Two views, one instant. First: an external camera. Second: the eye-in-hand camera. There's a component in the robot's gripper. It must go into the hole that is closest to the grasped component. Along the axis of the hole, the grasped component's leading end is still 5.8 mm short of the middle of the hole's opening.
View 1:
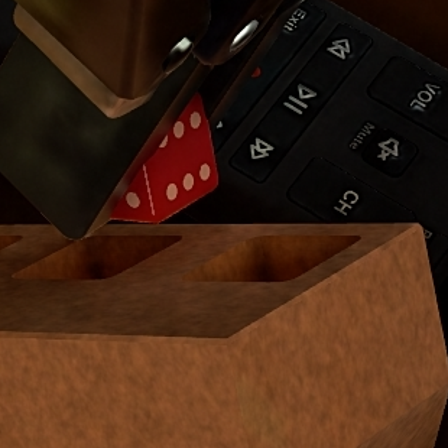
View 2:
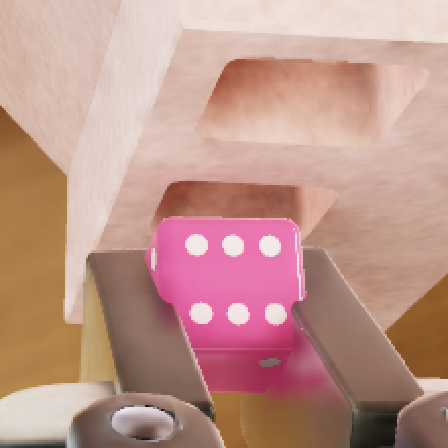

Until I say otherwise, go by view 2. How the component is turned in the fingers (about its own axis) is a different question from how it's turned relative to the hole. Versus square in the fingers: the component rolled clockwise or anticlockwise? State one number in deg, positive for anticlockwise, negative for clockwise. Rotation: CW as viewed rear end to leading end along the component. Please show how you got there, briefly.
Across its leading end, its midline runs from (145, 240) to (283, 242)
Square in the fingers, that would run from (144, 241) to (284, 241)
So it's rolled about 2° clockwise
Answer: -2
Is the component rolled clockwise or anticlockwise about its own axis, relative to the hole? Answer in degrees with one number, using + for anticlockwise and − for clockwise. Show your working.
Across its leading end, its midline runs from (145, 240) to (283, 242)
Matched to the hole, that would run from (145, 240) to (284, 241)
So it's rolled about 1° clockwise
Answer: -1
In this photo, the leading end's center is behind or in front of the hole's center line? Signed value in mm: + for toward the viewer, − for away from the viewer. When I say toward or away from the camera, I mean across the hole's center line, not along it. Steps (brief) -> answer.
View 2: leading end at (214, 241), hole at (238, 214)
View 1: leading end at (149, 204), hole at (97, 256)
Let g be the gap along the axis, d the offset away from view 2's camera, and s the offset to the right in view 2
s ≈ -2.4 mm
In view 2 it looks 2.6 mm out along the axis: 0.94 g + 0.35 d = 2.6
In view 1 it looks 8.0 mm across the axis (right is positive): -0.87 d - 0.5 s = 8.0
Solving: g = 5.7 mm, d = -7.8 mm
Answer: +7.8
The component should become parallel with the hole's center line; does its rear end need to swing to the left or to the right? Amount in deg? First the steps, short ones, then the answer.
Leading end at (214, 241)
10 mm back along its center line: (221, 334)
If it were straight, that would be at (214, 336)
The difference has a component of 7.0 px to the right
At about 10.36 px/mm, that's 7.0 / 10.36 = 0.7 mm
Its rear end leans asin(0.7 / 10) = 4° that way, so its leading end points to the left
Answer: left, 4°
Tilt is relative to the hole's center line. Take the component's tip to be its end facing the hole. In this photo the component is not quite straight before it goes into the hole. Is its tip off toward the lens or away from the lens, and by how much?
Away from the lens, 4°
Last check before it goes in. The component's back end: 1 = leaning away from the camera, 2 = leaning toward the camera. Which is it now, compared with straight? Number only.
2
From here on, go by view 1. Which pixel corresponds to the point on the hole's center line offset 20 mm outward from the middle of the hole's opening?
(64, 108)
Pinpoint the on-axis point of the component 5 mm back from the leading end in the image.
(143, 167)
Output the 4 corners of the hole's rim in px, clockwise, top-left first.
(4, 278), (87, 235), (189, 235), (107, 280)
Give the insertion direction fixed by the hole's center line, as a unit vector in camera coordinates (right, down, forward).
[0.22, 0.96, 0.20]
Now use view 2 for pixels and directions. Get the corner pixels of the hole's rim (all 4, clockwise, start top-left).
(170, 179), (343, 188), (299, 246), (142, 237)
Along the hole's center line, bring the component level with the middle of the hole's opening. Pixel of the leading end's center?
(214, 187)
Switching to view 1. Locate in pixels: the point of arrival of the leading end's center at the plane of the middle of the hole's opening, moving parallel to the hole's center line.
(159, 247)
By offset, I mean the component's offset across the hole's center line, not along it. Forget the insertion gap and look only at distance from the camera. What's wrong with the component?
Too close to the camera.
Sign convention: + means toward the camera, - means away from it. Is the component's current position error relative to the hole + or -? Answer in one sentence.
The error is +.
